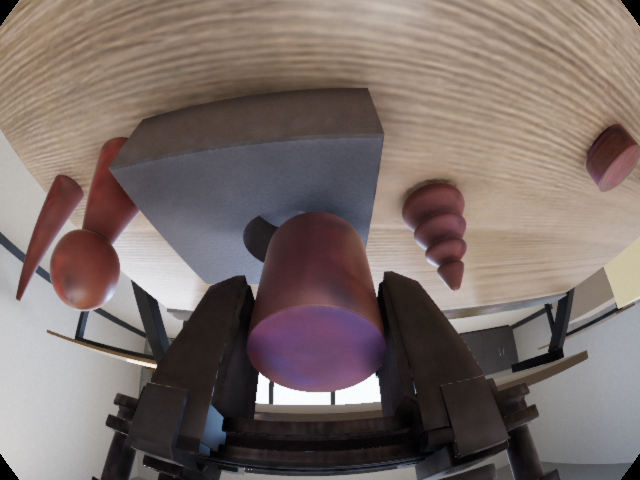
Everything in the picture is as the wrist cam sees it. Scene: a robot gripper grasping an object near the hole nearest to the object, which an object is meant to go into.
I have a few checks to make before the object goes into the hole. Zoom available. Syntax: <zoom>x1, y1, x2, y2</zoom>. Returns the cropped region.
<zoom>140, 70, 510, 440</zoom>
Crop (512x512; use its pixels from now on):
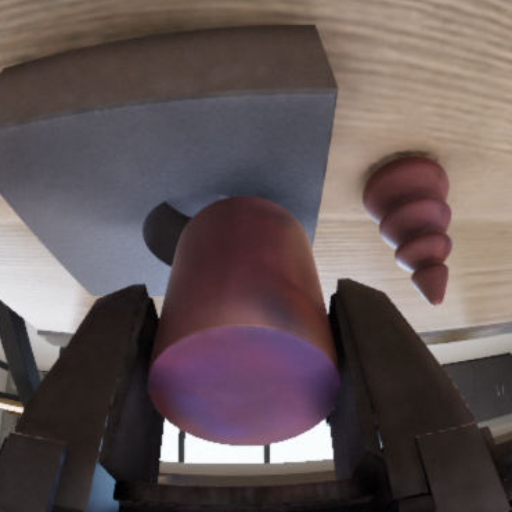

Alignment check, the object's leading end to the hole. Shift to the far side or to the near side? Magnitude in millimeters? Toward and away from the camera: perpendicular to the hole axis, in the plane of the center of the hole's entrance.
far side, 10.3 mm

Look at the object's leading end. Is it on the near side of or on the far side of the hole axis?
near side

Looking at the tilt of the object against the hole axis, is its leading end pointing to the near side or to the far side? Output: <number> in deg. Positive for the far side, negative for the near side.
24

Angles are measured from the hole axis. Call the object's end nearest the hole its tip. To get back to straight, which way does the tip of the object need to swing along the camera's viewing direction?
Toward the camera

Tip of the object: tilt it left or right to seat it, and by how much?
Left by 2°

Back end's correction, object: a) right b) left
a

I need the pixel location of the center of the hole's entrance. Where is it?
[208, 242]

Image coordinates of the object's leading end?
[244, 265]

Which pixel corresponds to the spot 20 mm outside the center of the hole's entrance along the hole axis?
[206, 303]

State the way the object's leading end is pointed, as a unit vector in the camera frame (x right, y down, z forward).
[0.00, -0.54, 0.84]

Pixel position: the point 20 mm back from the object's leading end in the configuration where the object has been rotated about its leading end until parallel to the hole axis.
[245, 340]

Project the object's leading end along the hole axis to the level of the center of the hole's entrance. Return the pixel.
[243, 223]
